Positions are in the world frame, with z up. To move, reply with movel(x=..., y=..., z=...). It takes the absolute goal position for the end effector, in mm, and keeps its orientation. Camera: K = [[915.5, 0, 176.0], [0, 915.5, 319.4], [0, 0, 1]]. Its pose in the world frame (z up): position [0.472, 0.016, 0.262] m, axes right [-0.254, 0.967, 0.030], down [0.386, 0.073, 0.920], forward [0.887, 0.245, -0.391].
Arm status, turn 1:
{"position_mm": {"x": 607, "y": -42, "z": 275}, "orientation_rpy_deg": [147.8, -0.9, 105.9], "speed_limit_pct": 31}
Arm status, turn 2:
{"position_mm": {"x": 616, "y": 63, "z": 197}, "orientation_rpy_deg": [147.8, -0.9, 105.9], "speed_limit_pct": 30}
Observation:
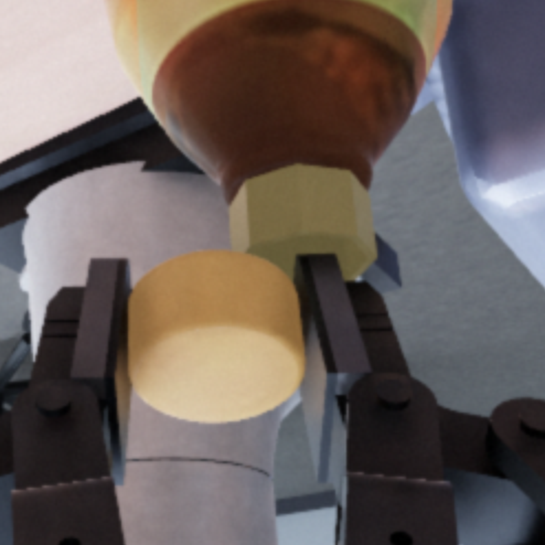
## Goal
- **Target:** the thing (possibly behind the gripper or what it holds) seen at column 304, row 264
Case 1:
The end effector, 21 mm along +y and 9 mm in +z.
movel(x=616, y=84, z=206)
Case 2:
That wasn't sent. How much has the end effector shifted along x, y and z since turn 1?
{"x": 9, "y": 105, "z": -78}
